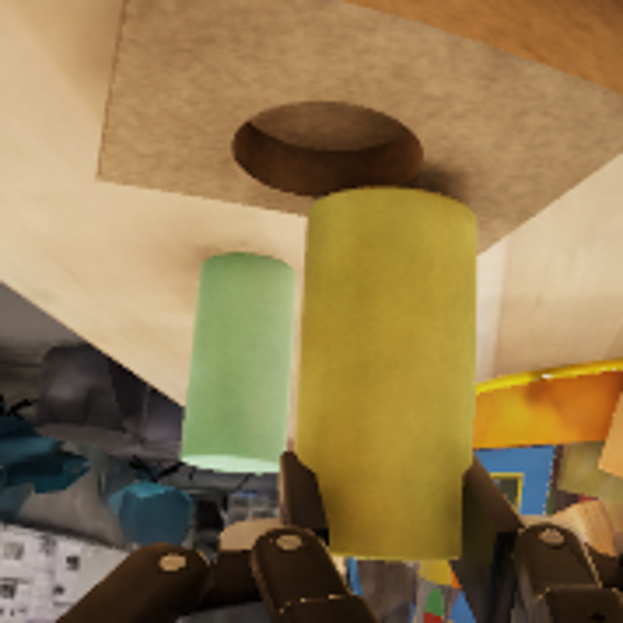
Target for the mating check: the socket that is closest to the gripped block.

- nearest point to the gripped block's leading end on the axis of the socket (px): (326, 175)

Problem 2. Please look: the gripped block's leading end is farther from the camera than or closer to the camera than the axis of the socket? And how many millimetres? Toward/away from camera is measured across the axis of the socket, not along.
farther, 17 mm

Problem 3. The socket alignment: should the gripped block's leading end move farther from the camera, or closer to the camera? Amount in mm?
closer, 17 mm
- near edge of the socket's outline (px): (324, 100)
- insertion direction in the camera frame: [0.09, -0.98, 0.19]
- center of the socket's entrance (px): (327, 155)
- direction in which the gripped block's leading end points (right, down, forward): [0.07, -1.00, 0.06]

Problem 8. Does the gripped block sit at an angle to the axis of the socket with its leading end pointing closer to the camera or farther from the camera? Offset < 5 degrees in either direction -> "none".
closer

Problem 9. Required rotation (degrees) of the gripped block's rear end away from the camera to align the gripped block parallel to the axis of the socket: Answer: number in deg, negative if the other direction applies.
-8
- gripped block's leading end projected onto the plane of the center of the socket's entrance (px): (392, 196)
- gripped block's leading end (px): (392, 216)
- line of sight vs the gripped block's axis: 71 degrees
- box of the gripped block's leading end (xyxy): [307, 185, 477, 241]
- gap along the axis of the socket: 5 mm
